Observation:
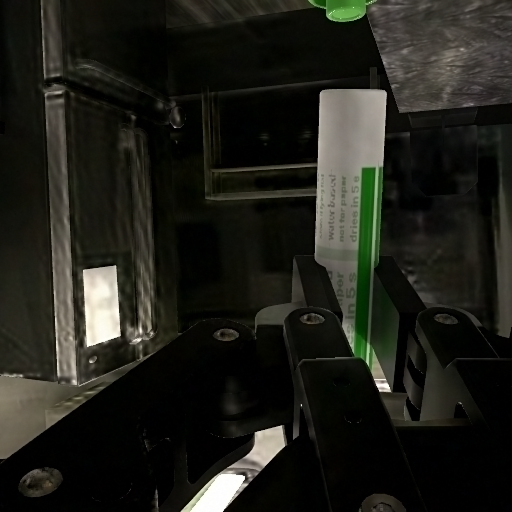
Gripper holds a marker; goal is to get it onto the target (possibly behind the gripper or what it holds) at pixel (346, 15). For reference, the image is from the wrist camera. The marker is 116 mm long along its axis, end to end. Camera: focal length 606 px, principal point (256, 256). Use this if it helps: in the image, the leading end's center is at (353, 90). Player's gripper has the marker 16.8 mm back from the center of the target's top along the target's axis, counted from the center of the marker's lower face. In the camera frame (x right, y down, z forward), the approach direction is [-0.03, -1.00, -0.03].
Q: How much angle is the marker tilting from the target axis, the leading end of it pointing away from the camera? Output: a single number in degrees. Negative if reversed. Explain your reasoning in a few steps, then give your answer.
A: If it were straight, the marker would be seen about 77° from end-on
It's seen about 87° from end-on
Its rear end leans 87 - 77 = 10° away from the camera, so its leading end points towards the camera
Final answer: -10
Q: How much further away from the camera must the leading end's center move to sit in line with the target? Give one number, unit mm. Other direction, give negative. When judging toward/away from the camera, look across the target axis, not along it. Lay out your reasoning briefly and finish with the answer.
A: Leading end at (353, 90), target at (346, 15)
Gap along the axis ≈ 16.8 mm
Pushed straight on, it lands at (351, 23)
Its miss has a component of 8.7 px away from the camera
Scale that way ≈ 1.38 px/mm
Offset = 8.7 / 1.38 = 6.3 mm
Final answer: -6.3
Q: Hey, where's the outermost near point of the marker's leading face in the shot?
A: (352, 88)
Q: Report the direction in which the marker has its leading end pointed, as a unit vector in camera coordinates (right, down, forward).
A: [0.01, -0.98, -0.22]
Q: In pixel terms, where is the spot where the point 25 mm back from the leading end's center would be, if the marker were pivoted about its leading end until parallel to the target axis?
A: (355, 188)
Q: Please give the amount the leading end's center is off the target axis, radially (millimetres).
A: 6.4
